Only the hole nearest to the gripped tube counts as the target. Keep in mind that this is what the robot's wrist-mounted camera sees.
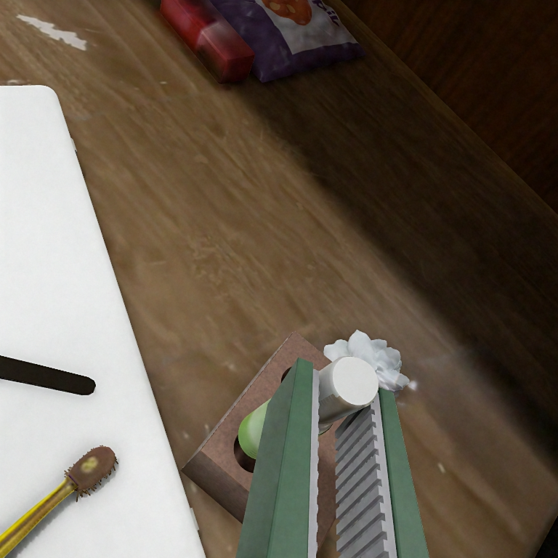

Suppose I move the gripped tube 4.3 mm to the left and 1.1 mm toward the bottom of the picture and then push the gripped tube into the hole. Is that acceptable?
Not yet. That move goes the wrong way. Swing the gripped tube's rear end 3.7° toward the top of the picture, pivoting on its leading end. Move the gripped tube 4.3 mm to the right and 1.1 mm toward the bottom of the picture. Then push it straight in.

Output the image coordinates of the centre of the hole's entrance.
(256, 448)

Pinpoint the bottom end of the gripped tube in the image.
(259, 436)

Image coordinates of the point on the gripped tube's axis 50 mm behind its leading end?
(304, 409)

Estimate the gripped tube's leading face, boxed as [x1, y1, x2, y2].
[237, 413, 281, 460]

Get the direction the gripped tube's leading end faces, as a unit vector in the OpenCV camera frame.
[-0.33, 0.44, 0.83]

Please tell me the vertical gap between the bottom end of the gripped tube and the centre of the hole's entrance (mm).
16.9 mm

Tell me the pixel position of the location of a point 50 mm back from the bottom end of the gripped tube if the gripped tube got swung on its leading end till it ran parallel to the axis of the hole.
(306, 399)

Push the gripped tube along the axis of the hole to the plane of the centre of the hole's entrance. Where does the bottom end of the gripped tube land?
(247, 445)
